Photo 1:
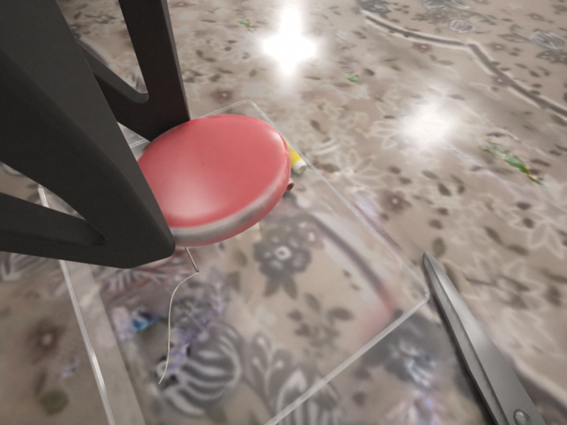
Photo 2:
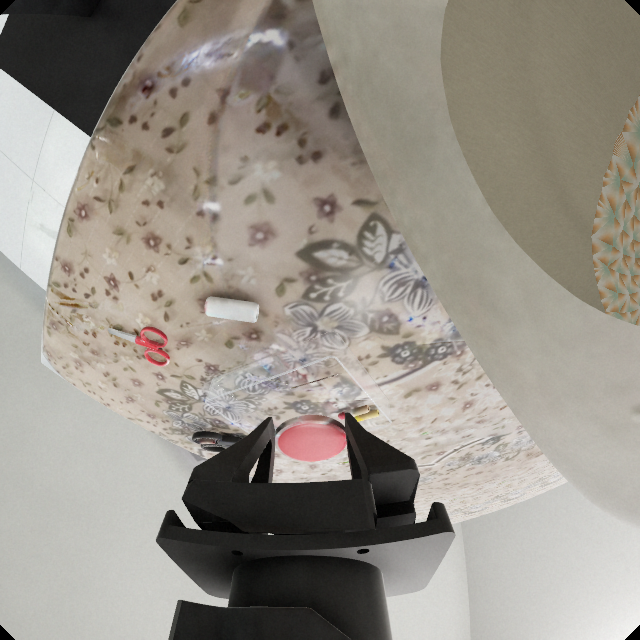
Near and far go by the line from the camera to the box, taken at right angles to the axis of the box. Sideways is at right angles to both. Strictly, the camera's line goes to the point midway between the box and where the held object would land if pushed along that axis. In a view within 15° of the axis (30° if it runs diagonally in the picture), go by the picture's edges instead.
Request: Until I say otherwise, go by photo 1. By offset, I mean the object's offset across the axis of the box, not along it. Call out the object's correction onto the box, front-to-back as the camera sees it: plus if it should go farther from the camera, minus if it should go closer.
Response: -9.0 mm
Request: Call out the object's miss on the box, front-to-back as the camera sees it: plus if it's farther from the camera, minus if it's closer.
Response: +9.0 mm
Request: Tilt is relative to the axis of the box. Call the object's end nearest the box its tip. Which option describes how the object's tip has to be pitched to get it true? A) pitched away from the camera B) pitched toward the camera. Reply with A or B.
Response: A
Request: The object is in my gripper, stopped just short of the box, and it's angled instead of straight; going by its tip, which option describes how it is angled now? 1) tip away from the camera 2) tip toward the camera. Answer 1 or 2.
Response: 2
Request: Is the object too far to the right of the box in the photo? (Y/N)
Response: Y
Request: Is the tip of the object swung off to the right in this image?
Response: Yes.
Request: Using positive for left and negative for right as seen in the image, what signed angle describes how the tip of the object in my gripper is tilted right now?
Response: -7°
